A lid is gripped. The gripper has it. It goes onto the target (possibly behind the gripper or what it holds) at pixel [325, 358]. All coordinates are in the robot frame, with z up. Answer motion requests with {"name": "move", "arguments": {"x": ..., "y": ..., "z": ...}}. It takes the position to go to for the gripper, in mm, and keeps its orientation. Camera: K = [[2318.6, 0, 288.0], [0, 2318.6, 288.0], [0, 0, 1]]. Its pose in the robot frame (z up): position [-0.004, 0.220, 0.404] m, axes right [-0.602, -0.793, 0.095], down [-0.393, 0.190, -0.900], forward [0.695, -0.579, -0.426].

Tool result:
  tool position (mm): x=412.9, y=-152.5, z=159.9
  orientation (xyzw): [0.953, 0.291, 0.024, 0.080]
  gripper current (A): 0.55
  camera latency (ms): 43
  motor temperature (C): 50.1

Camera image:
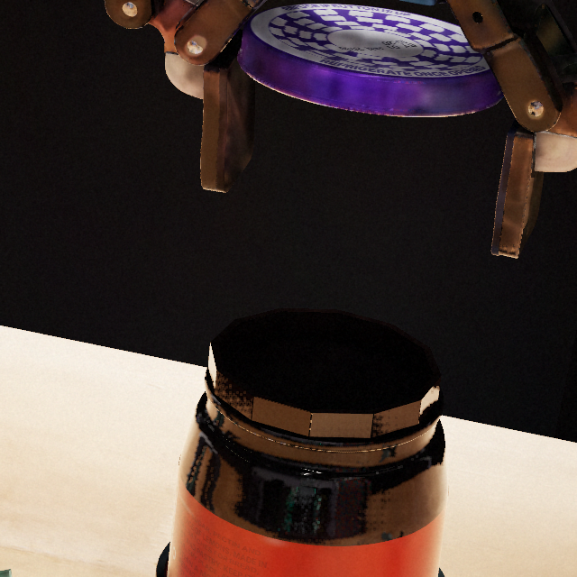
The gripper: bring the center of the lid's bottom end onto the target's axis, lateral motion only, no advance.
{"name": "move", "arguments": {"x": 406.4, "y": -142.7, "z": 159.9}}
